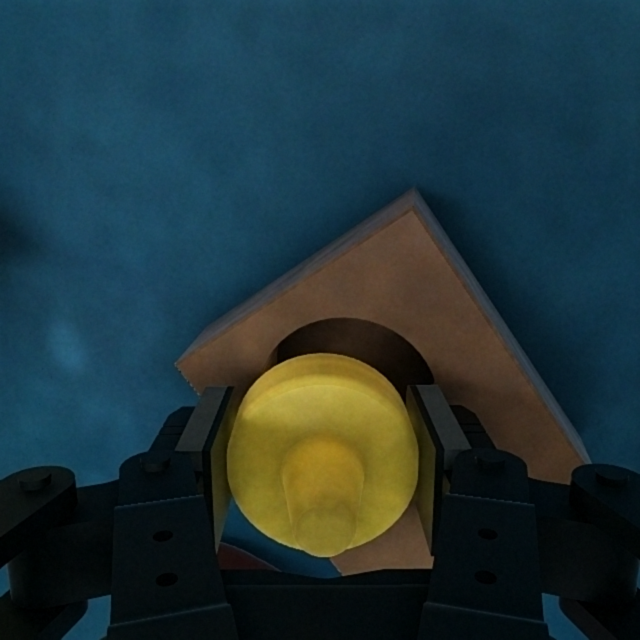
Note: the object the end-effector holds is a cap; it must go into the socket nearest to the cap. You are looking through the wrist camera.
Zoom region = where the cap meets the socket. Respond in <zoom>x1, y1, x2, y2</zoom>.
<zoom>170, 220, 540, 590</zoom>
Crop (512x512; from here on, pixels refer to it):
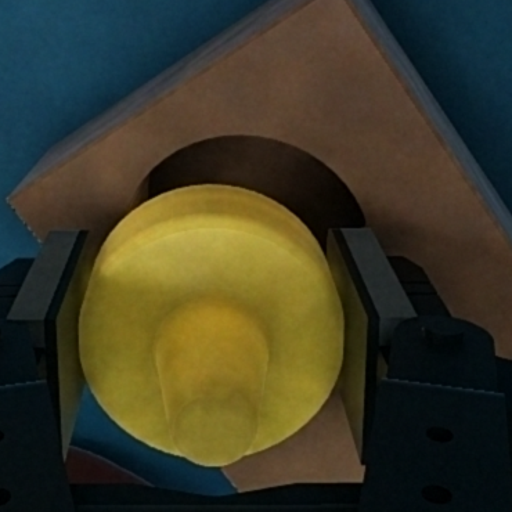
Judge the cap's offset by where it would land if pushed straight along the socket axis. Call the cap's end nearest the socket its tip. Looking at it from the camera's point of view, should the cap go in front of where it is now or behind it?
front
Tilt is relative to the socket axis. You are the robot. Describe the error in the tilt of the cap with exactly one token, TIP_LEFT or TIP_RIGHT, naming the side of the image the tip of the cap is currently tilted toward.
TIP_LEFT
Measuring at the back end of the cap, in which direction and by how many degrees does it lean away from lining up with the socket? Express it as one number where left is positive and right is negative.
-7°
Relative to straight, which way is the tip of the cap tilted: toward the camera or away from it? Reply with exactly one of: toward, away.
away
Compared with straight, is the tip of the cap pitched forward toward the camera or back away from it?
The tip is pitched back away from the camera.
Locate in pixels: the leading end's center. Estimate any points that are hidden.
(210, 300)
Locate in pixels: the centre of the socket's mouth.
(244, 252)
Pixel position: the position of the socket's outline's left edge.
(123, 221)
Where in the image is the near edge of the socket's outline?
(273, 138)
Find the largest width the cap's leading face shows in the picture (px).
244 px
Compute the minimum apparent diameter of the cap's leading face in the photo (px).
224 px
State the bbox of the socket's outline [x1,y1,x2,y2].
[122, 135, 370, 360]
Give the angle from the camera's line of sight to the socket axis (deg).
28°
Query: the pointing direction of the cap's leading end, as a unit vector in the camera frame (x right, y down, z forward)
[0.00, -0.25, 0.97]
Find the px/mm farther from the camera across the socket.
5.0
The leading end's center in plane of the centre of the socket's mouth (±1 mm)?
No
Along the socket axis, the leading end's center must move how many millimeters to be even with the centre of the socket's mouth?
12 mm
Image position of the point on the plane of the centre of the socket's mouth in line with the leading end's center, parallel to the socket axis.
(220, 266)
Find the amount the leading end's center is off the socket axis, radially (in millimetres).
5 mm
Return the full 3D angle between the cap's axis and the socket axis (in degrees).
10°
